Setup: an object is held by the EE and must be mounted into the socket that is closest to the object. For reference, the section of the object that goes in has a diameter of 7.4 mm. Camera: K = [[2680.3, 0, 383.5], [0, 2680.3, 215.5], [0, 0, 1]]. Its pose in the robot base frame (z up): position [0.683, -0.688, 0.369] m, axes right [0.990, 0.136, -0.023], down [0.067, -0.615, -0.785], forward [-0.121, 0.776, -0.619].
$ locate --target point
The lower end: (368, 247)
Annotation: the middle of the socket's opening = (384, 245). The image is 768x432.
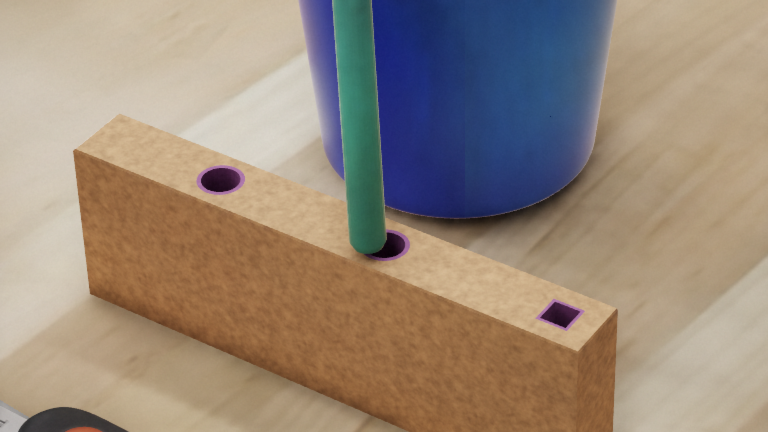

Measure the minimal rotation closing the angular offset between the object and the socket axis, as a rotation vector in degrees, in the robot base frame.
[11, 4, 0]

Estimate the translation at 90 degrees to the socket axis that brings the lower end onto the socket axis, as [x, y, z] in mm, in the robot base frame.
[2.9, 2.2, 0.0]

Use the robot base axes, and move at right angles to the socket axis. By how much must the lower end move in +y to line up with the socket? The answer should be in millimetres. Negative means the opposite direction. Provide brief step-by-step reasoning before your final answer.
Move right ≈ 3.2 mm, along [0.99, 0.16, 0.00]
Move away from the camera ≈ 1.8 mm, along [-0.16, 0.99, 0.00]
y: 3.2 × 0.16 + 1.8 × 0.99 = 2.3 mm
Answer: 2.3

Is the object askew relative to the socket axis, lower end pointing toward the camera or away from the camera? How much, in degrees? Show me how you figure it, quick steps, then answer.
If it were straight, the object would be seen about 51° from end-on
It's seen about 63° from end-on
Its upper end leans 63 - 51 = 12° away from the camera, so its lower end points toward the camera
Answer: 12 degrees toward

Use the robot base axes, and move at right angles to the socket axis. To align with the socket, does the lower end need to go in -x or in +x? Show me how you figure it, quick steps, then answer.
Move right ≈ 3.2 mm, along [0.99, 0.16, 0.00]
Move away from the camera ≈ 1.8 mm, along [-0.16, 0.99, 0.00]
x: 3.2 × 0.99 + 1.8 × -0.16 = 2.9 mm
Answer: +x

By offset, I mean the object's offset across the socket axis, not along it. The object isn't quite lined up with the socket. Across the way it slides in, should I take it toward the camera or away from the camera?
away

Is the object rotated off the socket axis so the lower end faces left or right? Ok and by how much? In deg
2 degrees right
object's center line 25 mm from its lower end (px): (360, 131)
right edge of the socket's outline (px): (405, 244)
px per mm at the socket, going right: 5.1
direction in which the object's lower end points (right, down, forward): [0.06, 0.89, 0.45]
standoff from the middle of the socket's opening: 1.0 mm
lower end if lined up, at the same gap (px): (384, 241)
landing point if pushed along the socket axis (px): (368, 251)
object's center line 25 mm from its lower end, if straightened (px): (364, 144)
